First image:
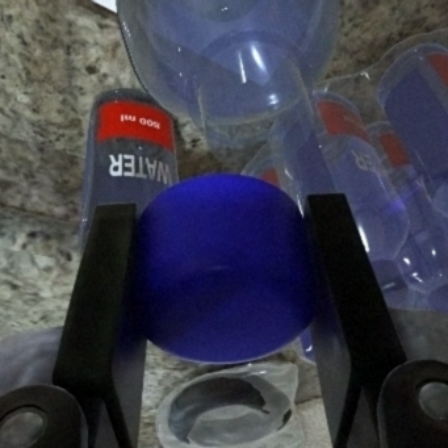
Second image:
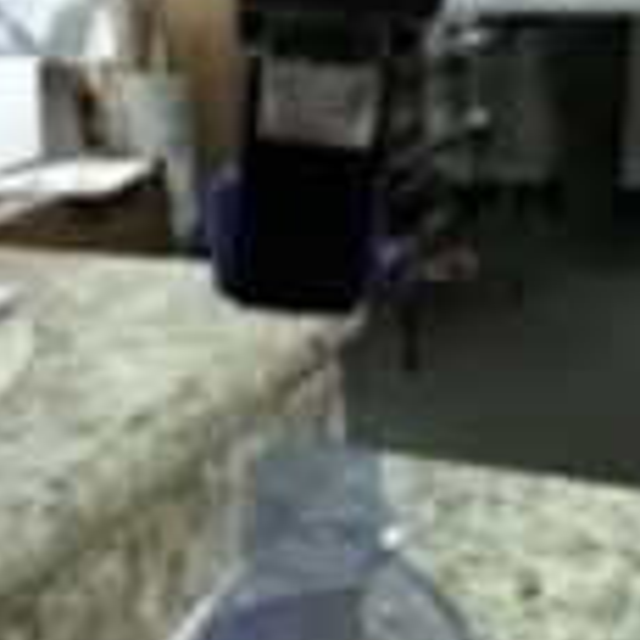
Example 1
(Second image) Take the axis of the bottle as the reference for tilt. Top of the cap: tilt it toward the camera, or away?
Toward
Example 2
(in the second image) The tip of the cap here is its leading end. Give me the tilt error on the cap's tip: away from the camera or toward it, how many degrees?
Toward the camera, 4°
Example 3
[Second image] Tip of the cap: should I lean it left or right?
Right.
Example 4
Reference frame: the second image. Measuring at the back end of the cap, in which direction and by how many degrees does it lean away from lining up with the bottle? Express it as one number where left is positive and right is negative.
-2°
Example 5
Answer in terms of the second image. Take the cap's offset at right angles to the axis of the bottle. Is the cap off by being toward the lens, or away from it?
Away from the lens, 12 mm.
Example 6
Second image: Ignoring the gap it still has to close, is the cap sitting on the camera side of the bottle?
No
